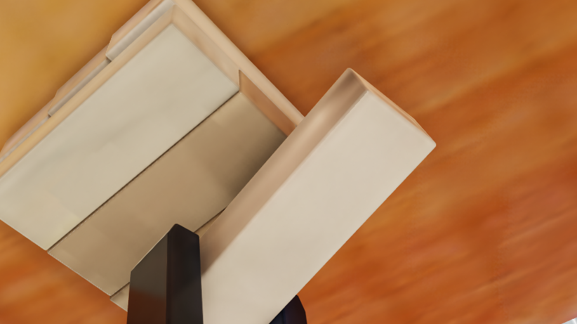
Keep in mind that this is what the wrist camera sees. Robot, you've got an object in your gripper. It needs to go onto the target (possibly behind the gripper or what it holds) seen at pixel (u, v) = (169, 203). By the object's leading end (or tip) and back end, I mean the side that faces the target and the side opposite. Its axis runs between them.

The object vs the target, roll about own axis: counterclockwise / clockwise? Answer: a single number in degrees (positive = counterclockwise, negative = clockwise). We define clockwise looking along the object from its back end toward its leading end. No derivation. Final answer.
8
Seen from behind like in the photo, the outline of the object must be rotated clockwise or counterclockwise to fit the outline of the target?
clockwise
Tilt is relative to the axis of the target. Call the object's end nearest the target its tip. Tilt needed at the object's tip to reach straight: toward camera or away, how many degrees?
Toward, 3°
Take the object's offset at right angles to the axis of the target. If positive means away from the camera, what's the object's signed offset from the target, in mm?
-9.2 mm
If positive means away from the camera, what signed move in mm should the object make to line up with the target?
+9.2 mm
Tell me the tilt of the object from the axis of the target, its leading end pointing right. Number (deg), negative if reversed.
-7
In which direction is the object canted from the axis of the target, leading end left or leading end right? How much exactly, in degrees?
7° left
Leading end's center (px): (284, 203)
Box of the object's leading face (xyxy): [158, 65, 414, 319]
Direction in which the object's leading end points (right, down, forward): [-0.22, -0.47, 0.86]
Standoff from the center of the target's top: 13.8 mm
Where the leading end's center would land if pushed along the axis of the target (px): (280, 174)
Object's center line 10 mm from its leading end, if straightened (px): (287, 226)
